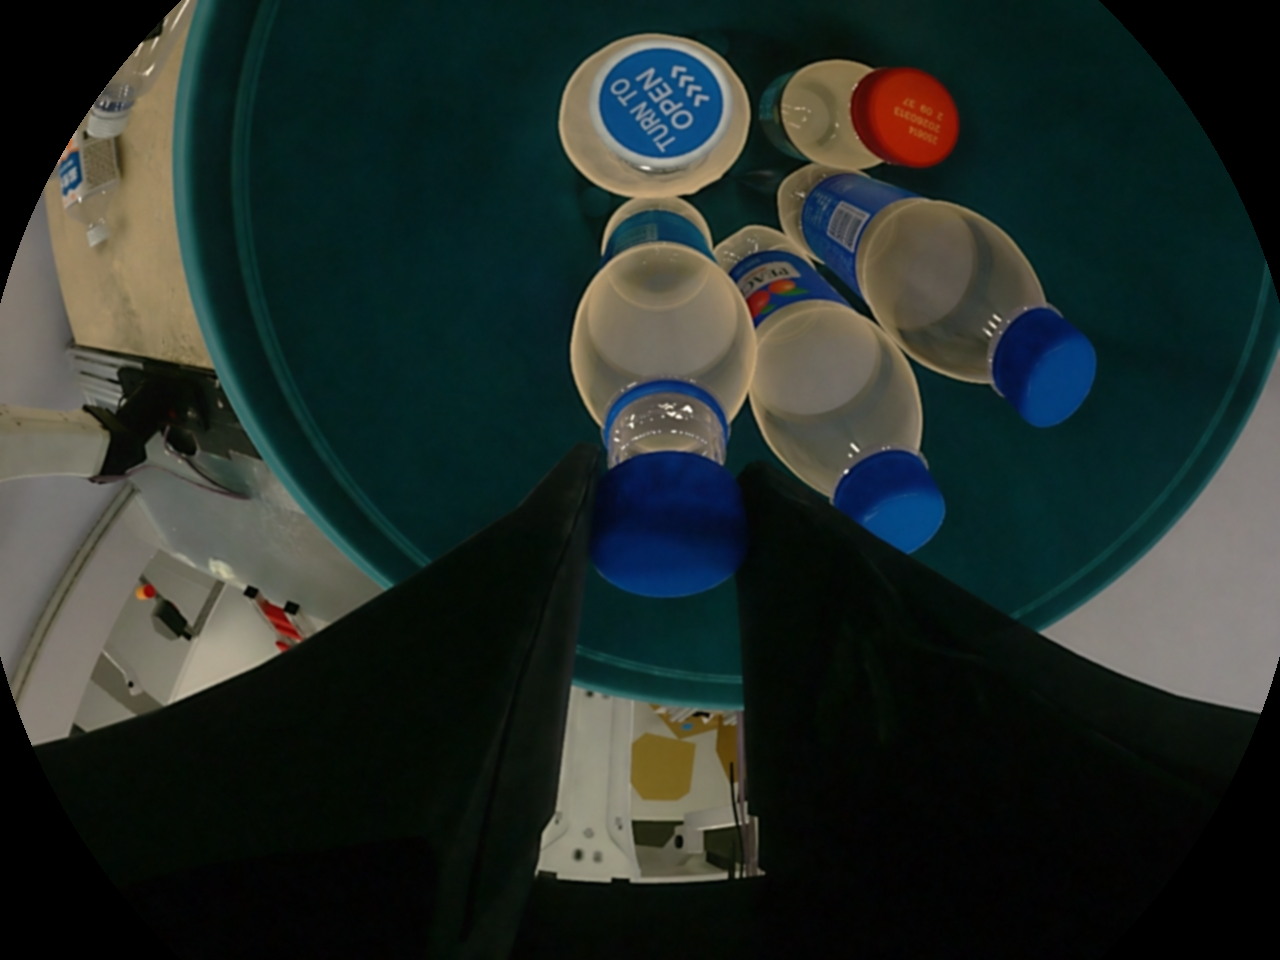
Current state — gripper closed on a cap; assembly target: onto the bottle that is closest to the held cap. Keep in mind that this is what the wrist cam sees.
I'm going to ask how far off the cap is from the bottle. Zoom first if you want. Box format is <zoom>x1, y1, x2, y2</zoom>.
<zoom>550, 380, 770, 600</zoom>
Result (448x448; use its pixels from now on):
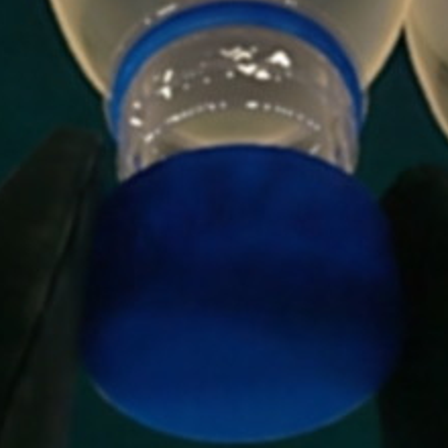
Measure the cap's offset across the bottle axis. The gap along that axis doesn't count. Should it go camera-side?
No.
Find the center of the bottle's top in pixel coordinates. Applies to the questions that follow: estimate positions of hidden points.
(239, 189)
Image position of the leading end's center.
(237, 259)
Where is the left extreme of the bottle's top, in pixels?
(126, 193)
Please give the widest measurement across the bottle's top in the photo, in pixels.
225
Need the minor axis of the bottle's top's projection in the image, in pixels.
167
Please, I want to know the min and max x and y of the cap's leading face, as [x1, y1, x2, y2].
[84, 141, 390, 351]
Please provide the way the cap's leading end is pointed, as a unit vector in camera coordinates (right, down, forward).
[0.00, -0.70, 0.72]
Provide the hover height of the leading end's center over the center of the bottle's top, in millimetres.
12.4
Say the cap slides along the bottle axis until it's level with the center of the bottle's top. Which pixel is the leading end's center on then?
(235, 175)
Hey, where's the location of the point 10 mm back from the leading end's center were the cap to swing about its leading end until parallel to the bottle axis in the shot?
(239, 338)
